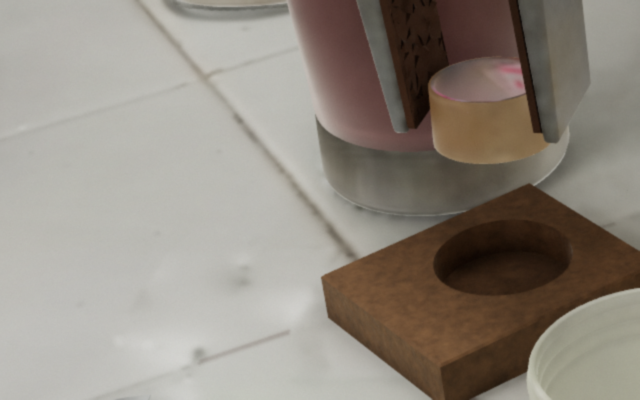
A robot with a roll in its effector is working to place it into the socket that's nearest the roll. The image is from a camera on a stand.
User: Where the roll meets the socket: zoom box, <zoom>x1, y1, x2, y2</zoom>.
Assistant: <zoom>280, 0, 640, 360</zoom>
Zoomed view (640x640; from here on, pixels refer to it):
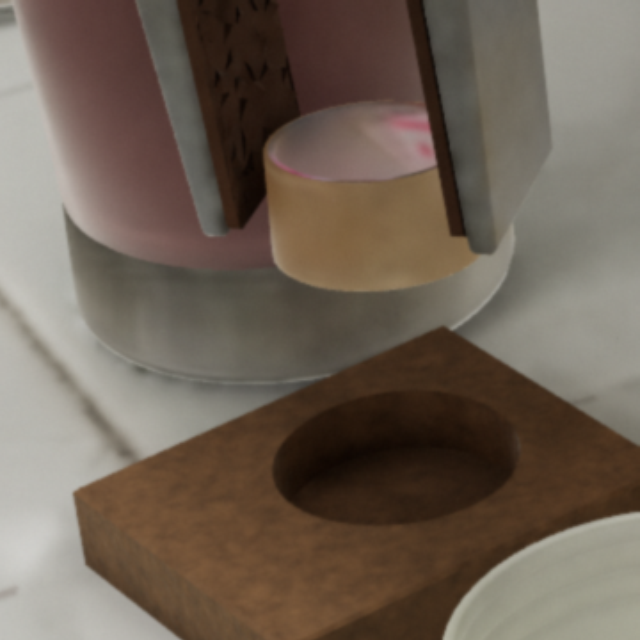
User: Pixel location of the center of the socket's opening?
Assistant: (398, 456)
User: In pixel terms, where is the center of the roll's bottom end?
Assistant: (383, 243)
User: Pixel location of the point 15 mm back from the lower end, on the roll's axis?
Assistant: (373, 148)
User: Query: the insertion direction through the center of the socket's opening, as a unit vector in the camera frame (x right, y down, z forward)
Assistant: [0.15, 0.86, 0.49]
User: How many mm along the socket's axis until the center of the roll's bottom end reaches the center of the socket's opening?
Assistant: 33.4 mm
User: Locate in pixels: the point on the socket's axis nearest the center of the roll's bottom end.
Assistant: (372, 258)
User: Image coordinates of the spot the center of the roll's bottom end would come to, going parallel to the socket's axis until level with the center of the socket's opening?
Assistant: (409, 440)
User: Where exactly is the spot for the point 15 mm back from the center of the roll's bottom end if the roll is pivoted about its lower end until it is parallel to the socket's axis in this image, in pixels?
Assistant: (371, 151)
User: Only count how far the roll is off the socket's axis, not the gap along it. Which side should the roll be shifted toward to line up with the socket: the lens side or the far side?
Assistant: the lens side
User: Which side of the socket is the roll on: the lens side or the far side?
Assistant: the far side
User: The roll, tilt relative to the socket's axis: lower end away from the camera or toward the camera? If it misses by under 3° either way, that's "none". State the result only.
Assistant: toward
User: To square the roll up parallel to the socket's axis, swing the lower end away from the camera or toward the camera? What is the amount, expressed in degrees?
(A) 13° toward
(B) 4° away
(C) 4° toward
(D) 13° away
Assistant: B
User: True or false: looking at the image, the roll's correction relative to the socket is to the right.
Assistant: False
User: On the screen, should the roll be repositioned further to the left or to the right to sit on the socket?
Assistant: It should be repositioned further to the left.
